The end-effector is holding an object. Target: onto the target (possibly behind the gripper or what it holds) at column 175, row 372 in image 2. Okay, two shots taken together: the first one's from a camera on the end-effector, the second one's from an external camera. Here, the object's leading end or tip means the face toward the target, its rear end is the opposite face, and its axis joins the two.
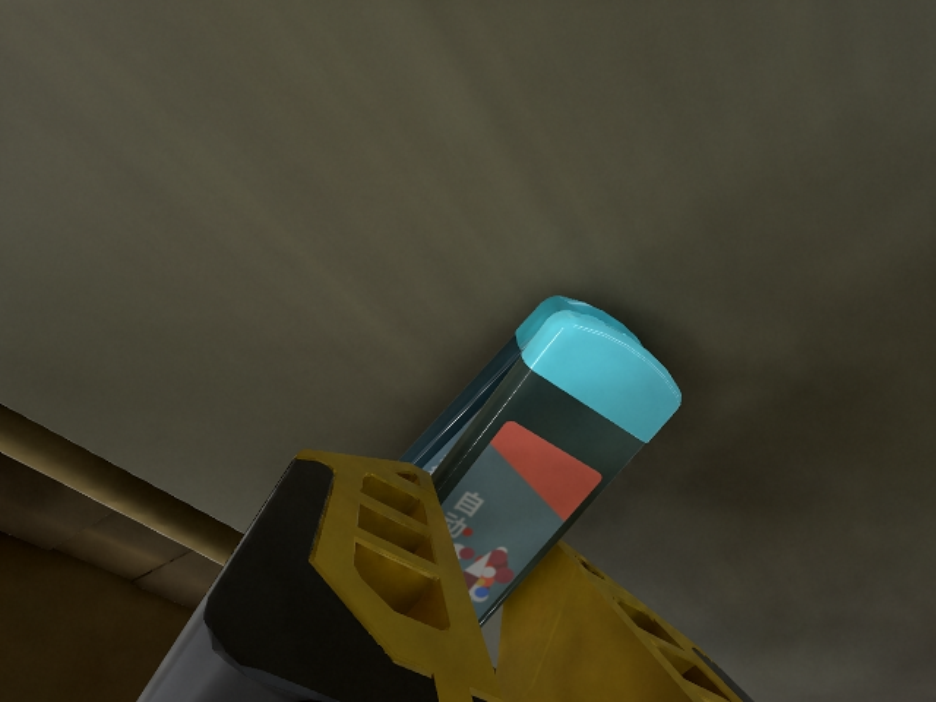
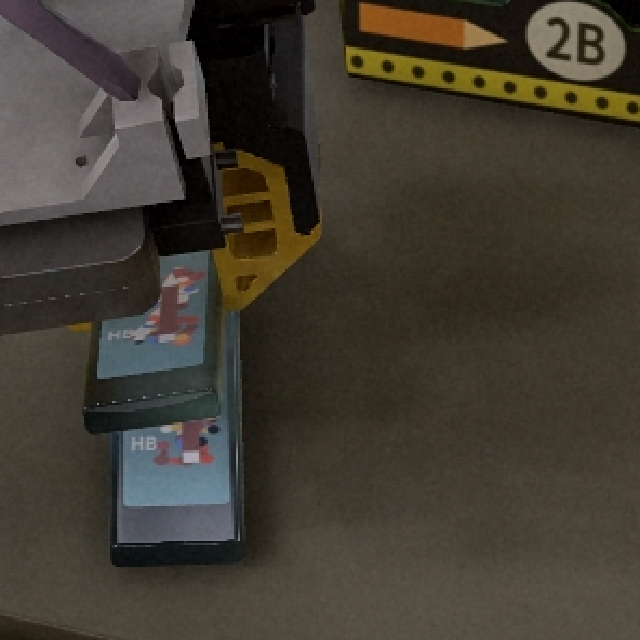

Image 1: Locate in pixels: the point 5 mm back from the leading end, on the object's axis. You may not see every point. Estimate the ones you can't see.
(464, 548)
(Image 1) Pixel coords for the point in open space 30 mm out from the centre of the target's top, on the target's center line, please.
(466, 602)
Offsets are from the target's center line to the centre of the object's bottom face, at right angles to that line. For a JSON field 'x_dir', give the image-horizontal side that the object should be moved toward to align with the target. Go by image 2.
right
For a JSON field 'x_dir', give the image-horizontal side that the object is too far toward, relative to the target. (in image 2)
left
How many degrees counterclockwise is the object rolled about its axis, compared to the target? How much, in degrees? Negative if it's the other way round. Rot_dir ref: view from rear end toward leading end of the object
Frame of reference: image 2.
0
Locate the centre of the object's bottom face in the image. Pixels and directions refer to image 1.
(463, 532)
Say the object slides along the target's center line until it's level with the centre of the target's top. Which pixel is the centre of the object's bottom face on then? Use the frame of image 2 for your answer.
(165, 363)
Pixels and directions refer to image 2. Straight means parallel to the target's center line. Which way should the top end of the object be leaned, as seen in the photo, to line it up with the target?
Right
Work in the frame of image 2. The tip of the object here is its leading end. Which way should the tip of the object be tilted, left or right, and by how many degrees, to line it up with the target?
Left, 8 degrees
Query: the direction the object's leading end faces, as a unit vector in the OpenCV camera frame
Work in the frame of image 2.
[0.12, 0.87, 0.47]
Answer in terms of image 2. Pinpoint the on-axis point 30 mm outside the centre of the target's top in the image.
(171, 279)
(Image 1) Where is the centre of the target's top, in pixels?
(463, 483)
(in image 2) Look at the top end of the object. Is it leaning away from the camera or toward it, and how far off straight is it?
Away from the camera, 16 degrees
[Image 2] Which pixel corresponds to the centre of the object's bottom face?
(162, 313)
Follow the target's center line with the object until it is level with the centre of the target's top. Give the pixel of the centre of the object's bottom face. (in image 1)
(462, 473)
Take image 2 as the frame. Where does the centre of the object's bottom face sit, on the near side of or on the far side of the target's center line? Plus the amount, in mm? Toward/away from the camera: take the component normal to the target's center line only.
Far side, 3.1 mm
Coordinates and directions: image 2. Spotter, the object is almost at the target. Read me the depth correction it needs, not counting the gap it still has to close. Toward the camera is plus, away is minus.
+3.1 mm
